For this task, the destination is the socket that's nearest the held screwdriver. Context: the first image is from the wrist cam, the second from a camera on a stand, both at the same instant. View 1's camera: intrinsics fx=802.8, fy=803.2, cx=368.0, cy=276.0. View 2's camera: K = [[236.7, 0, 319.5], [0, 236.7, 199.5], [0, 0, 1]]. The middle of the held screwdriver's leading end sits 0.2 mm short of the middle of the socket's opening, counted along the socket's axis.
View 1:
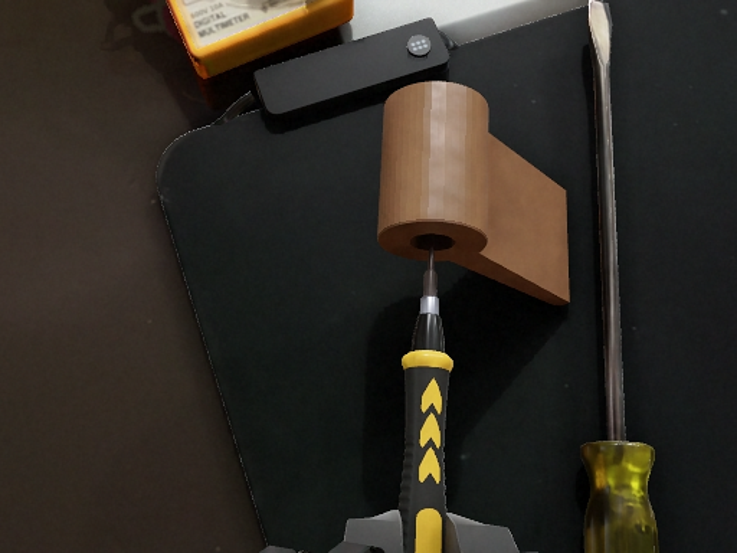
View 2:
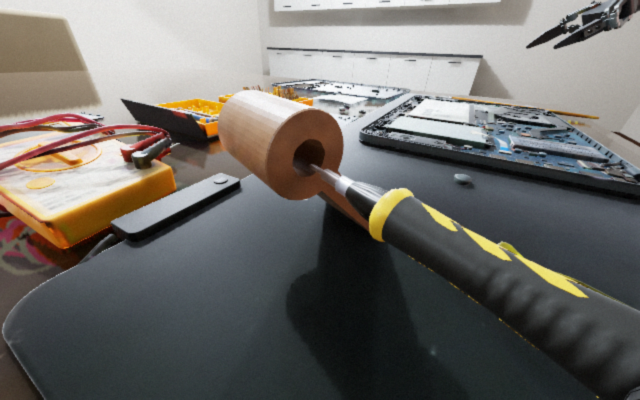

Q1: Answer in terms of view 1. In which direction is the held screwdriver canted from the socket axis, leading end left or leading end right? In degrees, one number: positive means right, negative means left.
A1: 0
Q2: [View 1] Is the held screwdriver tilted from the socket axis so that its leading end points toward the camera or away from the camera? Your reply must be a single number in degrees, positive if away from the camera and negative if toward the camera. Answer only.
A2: -1
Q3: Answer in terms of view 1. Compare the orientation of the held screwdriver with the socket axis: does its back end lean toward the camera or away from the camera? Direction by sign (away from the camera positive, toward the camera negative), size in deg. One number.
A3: 1
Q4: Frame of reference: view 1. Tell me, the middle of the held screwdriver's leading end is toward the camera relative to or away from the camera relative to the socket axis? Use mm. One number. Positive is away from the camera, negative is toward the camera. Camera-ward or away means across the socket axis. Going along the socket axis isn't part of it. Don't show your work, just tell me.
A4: 2.2
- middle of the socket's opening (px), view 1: (432, 242)
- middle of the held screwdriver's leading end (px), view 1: (431, 245)
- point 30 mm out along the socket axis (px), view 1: (429, 339)
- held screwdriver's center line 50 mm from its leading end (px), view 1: (425, 411)
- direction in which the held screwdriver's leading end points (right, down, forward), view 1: [0.06, -0.95, 0.31]
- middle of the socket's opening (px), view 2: (309, 158)
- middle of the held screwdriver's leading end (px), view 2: (309, 164)
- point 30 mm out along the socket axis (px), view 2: (375, 194)
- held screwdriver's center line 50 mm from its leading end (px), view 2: (444, 247)
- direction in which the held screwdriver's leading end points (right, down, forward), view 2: [-0.61, -0.45, 0.65]
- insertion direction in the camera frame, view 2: [-0.62, -0.44, 0.66]
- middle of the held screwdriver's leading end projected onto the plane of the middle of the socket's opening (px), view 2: (309, 164)
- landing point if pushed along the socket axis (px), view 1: (431, 245)
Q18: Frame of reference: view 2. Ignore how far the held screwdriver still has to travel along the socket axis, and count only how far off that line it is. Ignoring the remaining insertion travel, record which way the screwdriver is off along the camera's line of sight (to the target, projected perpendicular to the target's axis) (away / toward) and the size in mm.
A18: Away, 1.2 mm
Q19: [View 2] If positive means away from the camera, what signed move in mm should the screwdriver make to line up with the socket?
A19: -1.2 mm
